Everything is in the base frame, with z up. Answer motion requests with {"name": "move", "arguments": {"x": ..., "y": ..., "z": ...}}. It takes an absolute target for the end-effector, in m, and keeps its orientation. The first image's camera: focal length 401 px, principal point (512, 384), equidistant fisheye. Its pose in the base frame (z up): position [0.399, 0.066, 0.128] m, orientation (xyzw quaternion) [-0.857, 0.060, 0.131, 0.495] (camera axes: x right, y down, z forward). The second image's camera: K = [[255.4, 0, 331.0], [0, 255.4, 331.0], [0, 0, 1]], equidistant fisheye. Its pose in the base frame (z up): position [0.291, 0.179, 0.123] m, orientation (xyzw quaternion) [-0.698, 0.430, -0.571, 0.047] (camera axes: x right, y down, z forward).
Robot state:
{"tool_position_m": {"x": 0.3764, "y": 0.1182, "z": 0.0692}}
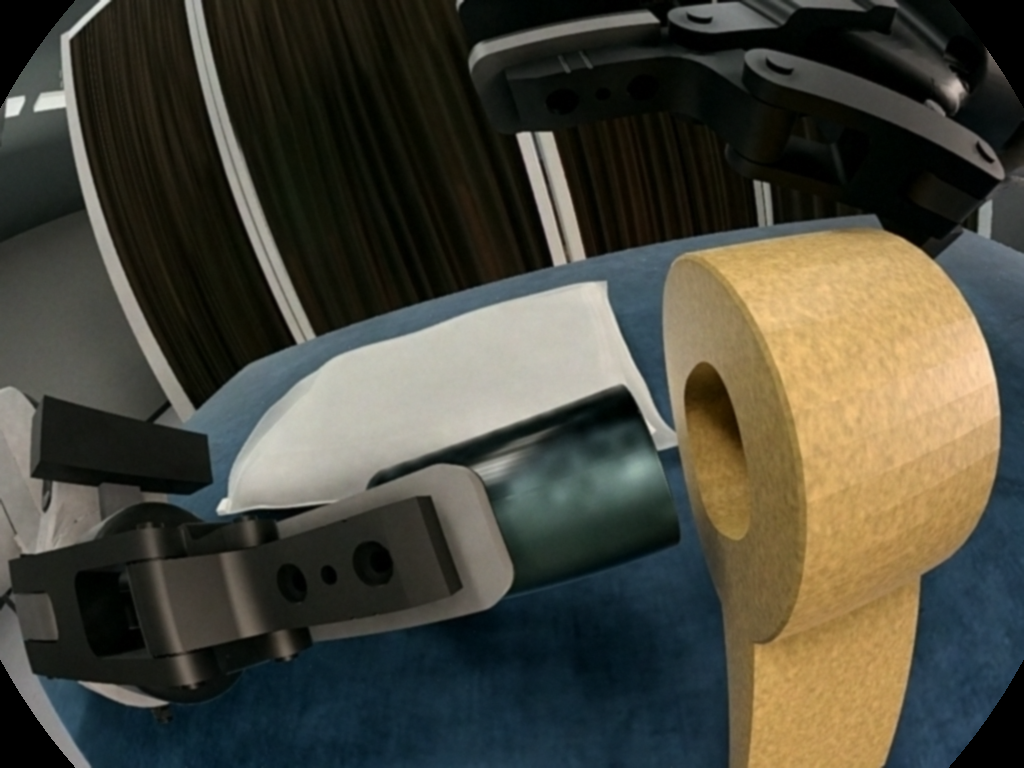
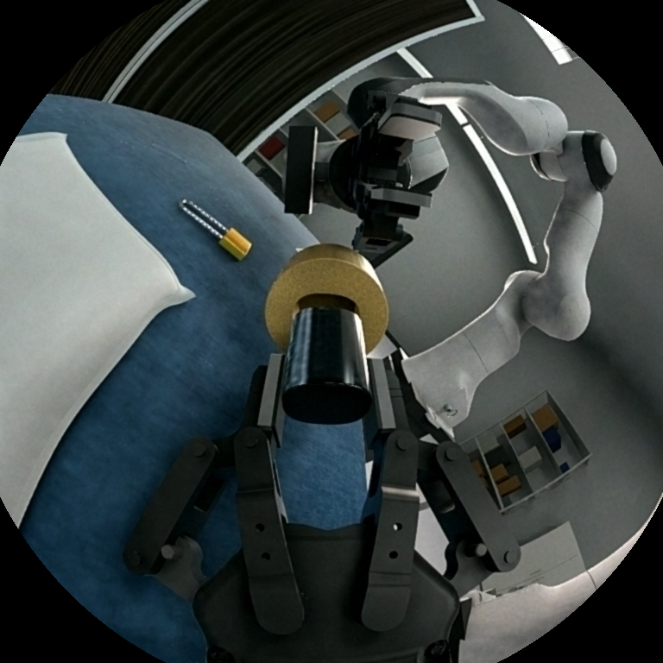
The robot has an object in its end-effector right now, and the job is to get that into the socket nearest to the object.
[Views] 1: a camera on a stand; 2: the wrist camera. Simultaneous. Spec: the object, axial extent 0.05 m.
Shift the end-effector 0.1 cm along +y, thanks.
{"name": "move", "arguments": {"x": 0.3764, "y": 0.1192, "z": 0.0692}}

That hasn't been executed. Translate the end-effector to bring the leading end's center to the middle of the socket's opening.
{"name": "move", "arguments": {"x": 0.3897, "y": 0.1176, "z": 0.0685}}
